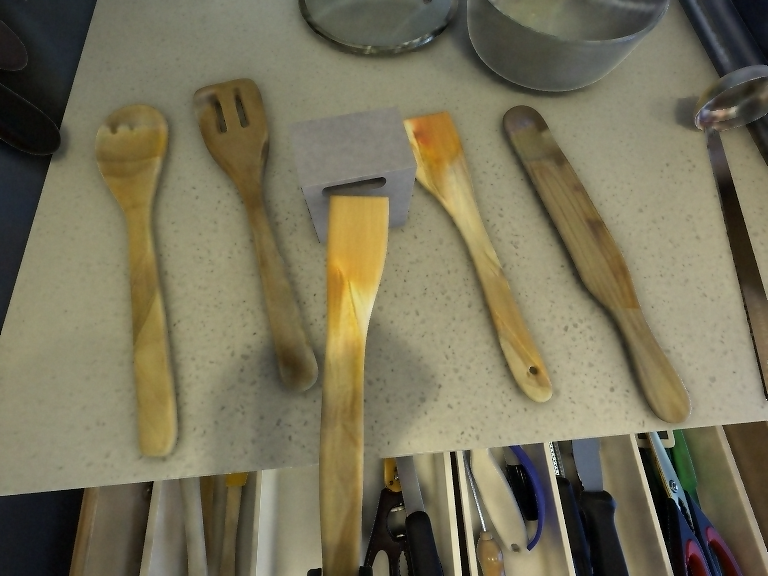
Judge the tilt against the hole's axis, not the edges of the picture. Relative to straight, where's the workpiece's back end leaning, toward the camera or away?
It's leaning toward the camera.
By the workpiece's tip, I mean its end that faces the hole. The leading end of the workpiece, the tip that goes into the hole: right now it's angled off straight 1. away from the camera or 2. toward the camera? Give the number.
1
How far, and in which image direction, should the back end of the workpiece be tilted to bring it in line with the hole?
14° to the right
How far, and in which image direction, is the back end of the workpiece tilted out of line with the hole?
14° to the left
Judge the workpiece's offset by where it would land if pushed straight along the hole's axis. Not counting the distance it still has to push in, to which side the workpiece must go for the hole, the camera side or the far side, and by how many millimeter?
To the camera side, 2.6 mm.
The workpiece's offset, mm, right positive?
1.7 mm
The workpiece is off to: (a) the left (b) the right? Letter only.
b
